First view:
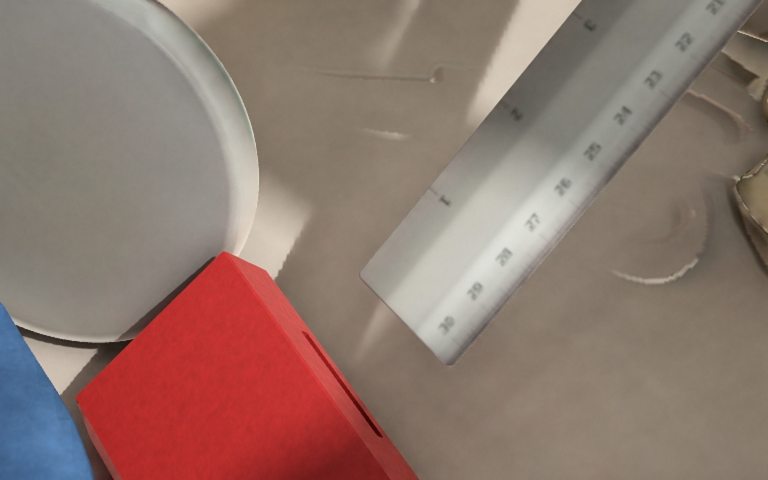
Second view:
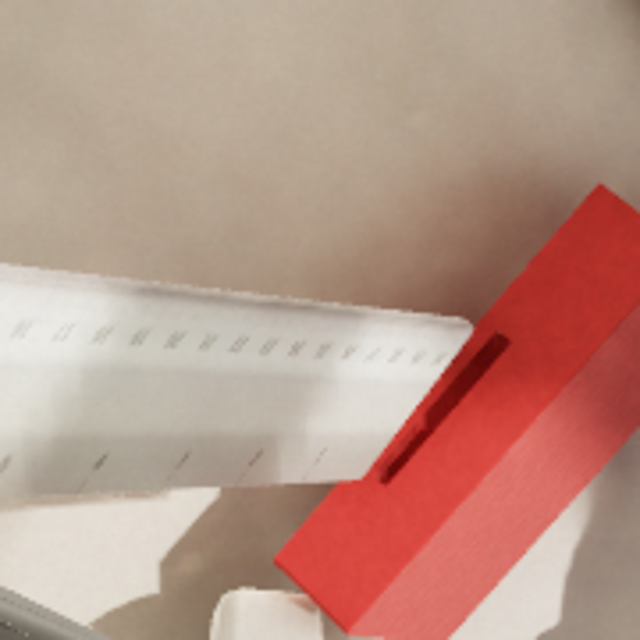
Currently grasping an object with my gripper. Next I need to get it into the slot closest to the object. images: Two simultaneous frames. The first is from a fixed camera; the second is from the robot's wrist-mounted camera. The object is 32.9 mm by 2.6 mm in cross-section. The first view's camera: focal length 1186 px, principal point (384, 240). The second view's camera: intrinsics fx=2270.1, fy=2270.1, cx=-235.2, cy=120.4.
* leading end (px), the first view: (402, 321)
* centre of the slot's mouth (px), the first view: (341, 382)
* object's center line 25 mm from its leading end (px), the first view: (472, 237)
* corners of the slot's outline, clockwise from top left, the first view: (300, 329), (306, 332), (384, 438), (377, 436)
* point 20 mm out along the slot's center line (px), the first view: (402, 324)
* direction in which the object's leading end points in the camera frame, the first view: [-0.63, 0.77, 0.15]
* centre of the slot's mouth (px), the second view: (441, 409)
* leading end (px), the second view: (412, 400)
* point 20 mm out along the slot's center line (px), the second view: (403, 394)
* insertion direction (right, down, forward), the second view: [0.56, 0.22, 0.80]
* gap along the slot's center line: 21.0 mm
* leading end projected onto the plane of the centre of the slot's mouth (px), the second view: (452, 415)
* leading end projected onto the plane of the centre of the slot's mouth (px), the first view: (337, 382)
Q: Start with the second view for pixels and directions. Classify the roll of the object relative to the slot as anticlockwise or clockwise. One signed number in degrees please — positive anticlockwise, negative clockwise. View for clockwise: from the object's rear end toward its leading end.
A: 2.1
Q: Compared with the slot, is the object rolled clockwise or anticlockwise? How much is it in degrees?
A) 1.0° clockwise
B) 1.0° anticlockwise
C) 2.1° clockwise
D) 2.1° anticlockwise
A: D
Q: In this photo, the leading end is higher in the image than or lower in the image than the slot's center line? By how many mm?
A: lower, 0.3 mm
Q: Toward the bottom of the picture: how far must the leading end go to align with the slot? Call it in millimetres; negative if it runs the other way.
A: -0.3
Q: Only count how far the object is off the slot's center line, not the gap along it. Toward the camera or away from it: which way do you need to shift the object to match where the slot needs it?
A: Away
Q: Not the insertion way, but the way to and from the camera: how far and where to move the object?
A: 2.3 mm farther from the camera
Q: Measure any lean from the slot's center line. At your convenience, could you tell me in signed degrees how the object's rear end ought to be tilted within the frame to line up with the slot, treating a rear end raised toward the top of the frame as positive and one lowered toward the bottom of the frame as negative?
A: +6.6°
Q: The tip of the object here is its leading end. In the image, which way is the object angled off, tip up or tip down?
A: Tip up
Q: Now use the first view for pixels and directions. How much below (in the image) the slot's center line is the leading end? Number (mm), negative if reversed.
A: -0.6
